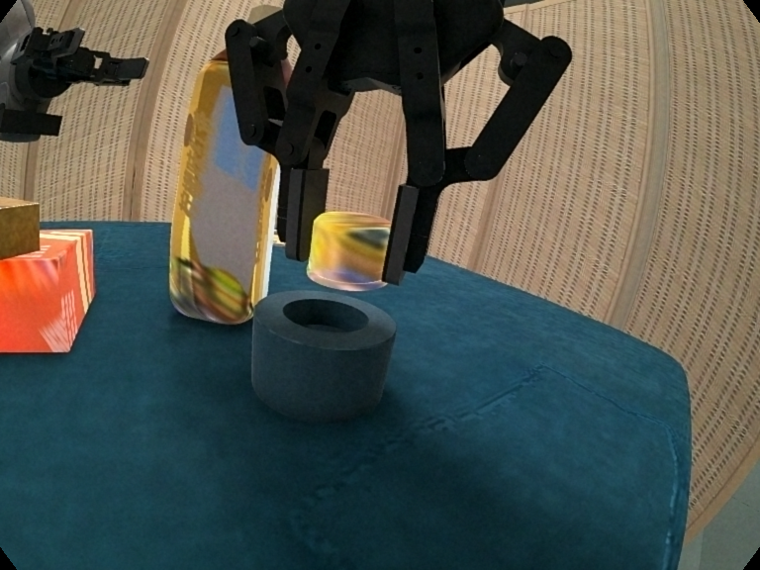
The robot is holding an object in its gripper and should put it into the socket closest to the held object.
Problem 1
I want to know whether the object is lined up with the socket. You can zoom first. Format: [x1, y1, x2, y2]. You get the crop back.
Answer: [210, 170, 450, 410]
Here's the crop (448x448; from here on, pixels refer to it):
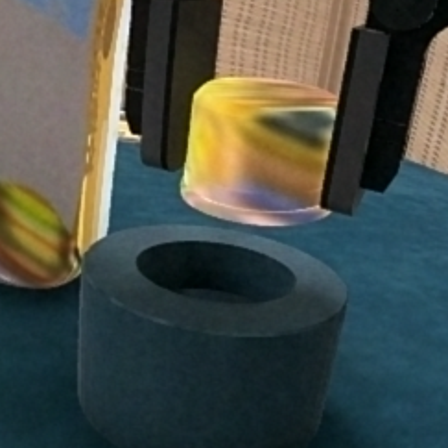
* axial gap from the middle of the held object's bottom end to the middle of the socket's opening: 21.4 mm
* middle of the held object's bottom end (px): (258, 194)
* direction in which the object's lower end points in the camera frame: [-0.15, 0.90, 0.40]
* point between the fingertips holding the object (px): (260, 151)
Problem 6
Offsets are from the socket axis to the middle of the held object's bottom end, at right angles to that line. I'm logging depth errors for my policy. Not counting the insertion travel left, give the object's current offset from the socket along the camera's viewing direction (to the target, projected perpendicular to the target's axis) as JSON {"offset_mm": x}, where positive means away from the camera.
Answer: {"offset_mm": -5.1}
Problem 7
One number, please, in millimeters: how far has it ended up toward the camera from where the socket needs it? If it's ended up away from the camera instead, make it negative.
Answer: +5.1 mm
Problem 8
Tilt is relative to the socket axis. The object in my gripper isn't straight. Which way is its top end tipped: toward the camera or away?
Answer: Toward the camera.
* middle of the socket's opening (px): (216, 268)
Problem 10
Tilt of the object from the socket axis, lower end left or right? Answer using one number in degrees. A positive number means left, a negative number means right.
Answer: -3
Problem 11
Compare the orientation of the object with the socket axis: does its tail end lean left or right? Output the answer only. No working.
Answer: left
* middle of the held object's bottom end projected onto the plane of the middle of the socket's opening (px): (243, 281)
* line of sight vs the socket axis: 68°
